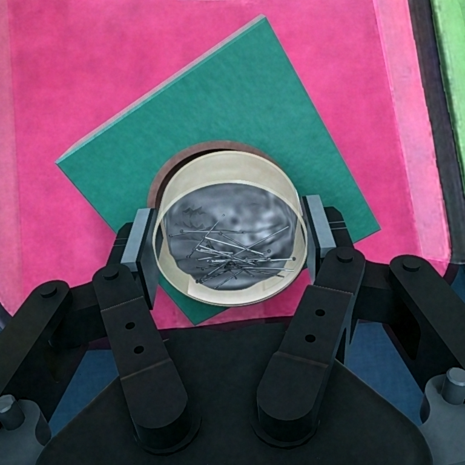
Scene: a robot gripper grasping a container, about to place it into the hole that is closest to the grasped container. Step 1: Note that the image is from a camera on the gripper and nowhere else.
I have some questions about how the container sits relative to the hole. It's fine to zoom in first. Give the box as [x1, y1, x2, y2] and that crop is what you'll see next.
[60, 70, 350, 360]
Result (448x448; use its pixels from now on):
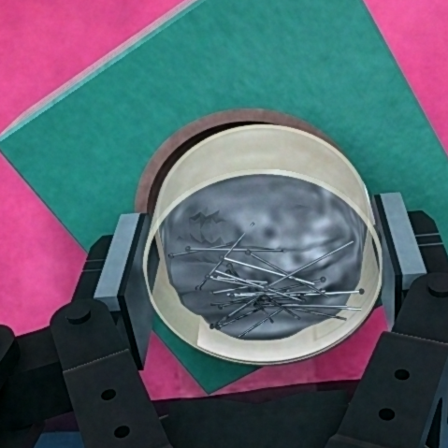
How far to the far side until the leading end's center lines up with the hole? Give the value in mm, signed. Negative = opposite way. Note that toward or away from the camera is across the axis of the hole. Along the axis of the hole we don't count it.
5
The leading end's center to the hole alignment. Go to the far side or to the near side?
far side
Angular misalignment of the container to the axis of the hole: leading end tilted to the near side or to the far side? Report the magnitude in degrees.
near side, 6°
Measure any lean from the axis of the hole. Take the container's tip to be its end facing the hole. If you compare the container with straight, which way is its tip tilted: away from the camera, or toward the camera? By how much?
Toward the camera, 6 degrees
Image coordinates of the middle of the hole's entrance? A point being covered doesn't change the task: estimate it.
(250, 221)
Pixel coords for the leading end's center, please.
(263, 223)
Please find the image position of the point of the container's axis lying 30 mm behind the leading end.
(263, 289)
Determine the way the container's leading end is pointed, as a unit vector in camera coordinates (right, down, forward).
[0.00, -0.56, 0.83]
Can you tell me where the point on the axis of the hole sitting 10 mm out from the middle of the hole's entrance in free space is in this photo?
(249, 236)
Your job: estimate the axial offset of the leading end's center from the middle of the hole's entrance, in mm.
12 mm
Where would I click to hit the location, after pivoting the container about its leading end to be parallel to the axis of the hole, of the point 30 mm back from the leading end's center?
(263, 278)
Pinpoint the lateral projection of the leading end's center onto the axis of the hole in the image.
(249, 240)
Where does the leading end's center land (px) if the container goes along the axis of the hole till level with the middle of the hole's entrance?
(263, 205)
